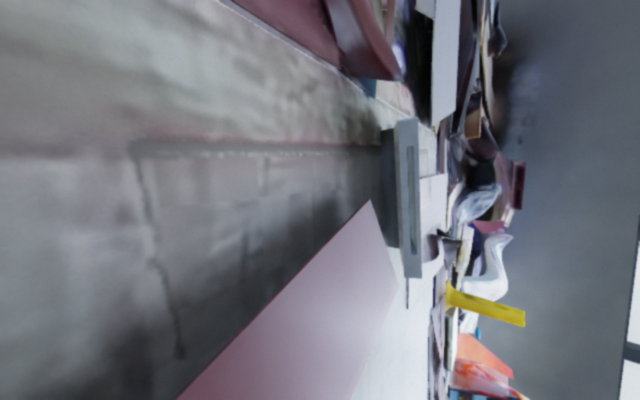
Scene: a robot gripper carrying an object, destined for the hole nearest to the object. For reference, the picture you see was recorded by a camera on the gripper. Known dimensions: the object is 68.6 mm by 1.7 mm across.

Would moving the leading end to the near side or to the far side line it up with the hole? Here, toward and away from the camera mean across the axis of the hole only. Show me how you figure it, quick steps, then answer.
Leading end at [385, 244], hole at [412, 203]
Gap along the axis ≈ 6.8 mm
Pushed straight in, it lands at [385, 240]
Its miss has a component of 32.4 px to the far side
Scale that way ≈ 1.45 px/mm
Offset = 32.4 / 1.45 = 22.3 mm
Answer: near side
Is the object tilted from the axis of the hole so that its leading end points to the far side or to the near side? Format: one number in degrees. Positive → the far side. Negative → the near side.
-9
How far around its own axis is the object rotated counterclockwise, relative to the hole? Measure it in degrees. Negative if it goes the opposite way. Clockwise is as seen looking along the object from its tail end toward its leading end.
11
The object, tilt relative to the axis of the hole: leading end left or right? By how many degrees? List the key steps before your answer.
Leading end at [385, 244]
50 mm back along its center line: [347, 305]
If it were straight, that would be at [386, 297]
The difference has a component of 43.9 px left
At about 2.21 px/mm, that's 43.9 / 2.21 = 19.9 mm
Its tail end leans asin(19.9 / 50) = 23° that way, so its leading end points right
Answer: right, 23 degrees
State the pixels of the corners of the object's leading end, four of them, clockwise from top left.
[368, 198], [371, 198], [399, 285], [397, 285]
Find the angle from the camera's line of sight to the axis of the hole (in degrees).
16 degrees
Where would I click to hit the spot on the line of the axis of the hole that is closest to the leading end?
[413, 206]
